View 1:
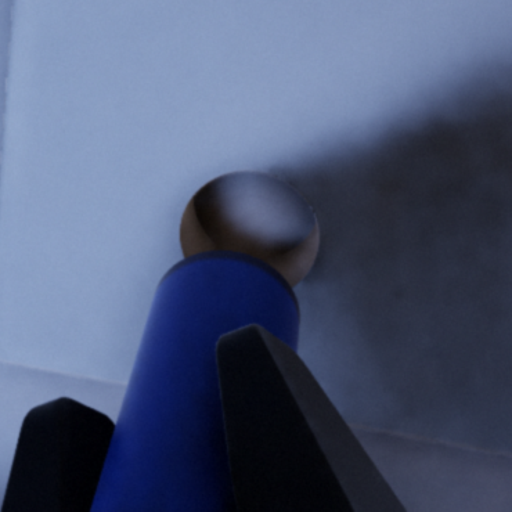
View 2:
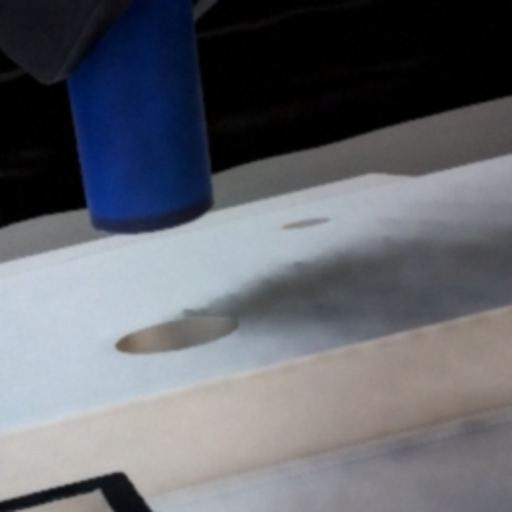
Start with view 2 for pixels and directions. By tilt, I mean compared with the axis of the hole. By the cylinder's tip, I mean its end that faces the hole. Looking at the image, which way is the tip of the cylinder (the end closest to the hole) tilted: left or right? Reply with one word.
left

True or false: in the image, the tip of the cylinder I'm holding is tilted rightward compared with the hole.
False

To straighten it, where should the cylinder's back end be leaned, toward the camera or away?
It should be leaned away from the camera.

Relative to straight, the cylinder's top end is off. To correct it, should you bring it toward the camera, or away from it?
away

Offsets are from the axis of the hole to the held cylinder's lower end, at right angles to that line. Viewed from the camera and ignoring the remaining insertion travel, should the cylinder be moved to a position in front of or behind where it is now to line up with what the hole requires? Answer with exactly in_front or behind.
behind
